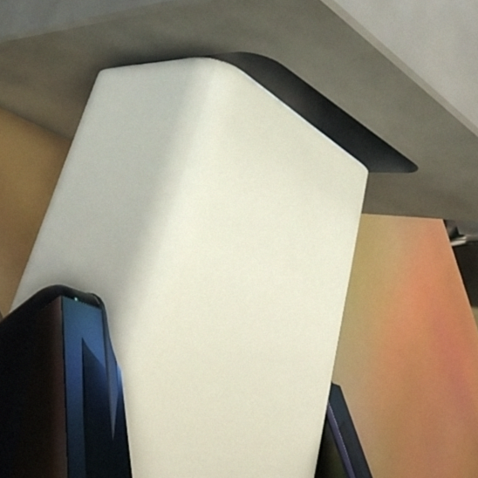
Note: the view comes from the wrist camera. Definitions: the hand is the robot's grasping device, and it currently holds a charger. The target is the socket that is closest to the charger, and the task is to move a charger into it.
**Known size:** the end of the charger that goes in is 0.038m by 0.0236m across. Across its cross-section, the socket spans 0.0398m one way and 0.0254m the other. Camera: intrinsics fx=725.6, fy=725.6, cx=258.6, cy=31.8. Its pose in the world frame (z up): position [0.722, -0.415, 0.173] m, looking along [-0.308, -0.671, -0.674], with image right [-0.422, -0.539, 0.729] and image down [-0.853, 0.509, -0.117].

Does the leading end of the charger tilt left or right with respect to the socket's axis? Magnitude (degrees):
Left, 0.3 degrees
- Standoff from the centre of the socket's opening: 1.4 mm
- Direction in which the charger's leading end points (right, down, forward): [0.24, -0.87, 0.43]
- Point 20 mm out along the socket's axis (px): [245, 266]

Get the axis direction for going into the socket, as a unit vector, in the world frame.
[0.51, -0.86, 0.00]
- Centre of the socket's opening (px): [281, 121]
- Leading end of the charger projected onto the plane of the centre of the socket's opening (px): [244, 112]

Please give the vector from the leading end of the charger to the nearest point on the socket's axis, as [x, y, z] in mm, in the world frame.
[-3.1, -1.9, 3.9]
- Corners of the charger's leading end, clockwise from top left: [89, 66], [218, 51], [381, 171], [258, 169]
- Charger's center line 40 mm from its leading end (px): [155, 440]

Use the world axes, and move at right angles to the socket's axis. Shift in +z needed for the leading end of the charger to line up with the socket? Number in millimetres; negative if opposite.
3.9

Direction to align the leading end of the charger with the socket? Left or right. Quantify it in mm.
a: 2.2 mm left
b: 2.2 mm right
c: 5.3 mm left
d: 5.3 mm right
d
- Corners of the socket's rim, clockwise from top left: [119, 65], [259, 47], [431, 173], [296, 170]

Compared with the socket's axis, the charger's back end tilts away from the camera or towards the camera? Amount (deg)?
Towards, 0.9 degrees

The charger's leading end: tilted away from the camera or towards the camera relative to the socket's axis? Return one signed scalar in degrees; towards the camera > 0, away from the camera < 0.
-0.9
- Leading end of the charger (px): [242, 121]

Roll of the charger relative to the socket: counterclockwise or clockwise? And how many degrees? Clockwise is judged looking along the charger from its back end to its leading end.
Clockwise, 2.3 degrees
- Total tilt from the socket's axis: 0.9 degrees
